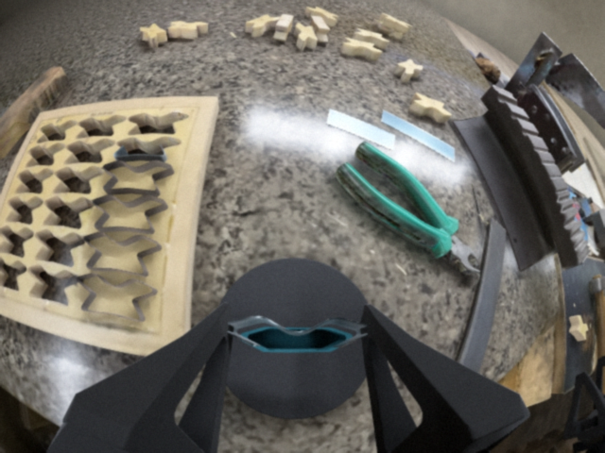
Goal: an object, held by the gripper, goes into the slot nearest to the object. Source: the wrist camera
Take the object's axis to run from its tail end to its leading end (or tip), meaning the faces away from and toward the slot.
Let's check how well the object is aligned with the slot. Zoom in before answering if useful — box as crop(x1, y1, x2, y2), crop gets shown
crop(200, 220, 400, 420)
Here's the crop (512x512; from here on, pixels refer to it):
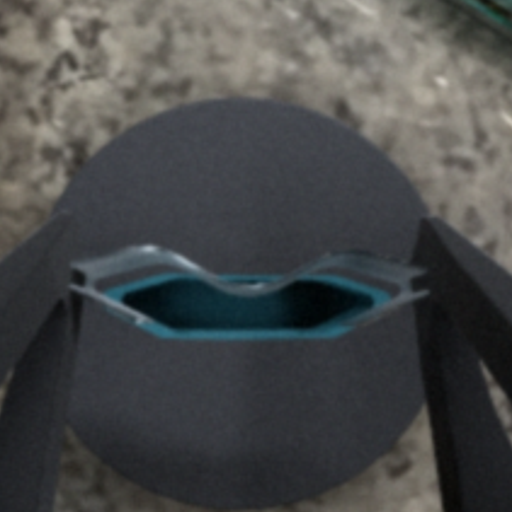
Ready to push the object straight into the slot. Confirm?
No. Tilt the object's tail end 9° right and 5° down in the image, pivoting on its leading end. Move the object 6.6 mm right and 4.5 mm down in the image. Then guide it straight in.
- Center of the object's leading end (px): [247, 294]
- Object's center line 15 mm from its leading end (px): [248, 290]
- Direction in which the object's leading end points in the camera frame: [-0.03, 0.45, 0.89]
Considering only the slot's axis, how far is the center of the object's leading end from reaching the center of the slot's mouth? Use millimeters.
Hard to tell when looking along the axis: about 25 to 42 mm. A look from the side would settle it.
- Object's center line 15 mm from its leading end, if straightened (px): [262, 298]
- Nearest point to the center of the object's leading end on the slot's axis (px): [281, 317]
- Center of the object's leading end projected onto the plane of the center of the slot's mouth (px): [223, 289]
